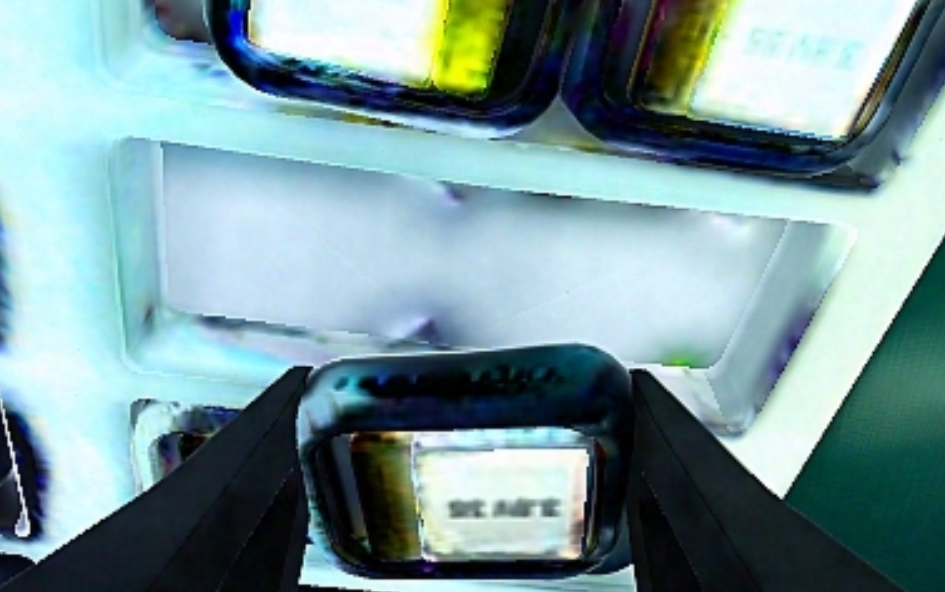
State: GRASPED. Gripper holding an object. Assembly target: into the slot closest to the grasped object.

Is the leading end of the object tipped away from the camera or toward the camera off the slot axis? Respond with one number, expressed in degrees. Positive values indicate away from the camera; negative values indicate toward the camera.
1.5
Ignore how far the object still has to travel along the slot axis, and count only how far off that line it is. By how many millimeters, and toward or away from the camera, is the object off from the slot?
10.5 mm away from the camera.
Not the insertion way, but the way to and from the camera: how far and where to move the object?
10.5 mm closer to the camera
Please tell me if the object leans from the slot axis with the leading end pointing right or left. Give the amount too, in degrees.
Right, 0.7°
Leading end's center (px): (463, 430)
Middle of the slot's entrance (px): (465, 305)
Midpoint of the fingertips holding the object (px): (469, 398)
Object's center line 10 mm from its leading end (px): (461, 484)
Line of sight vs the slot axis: 40.3°
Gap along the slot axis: 0.0178 m
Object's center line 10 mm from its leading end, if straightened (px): (462, 485)
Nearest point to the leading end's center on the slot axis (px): (464, 383)
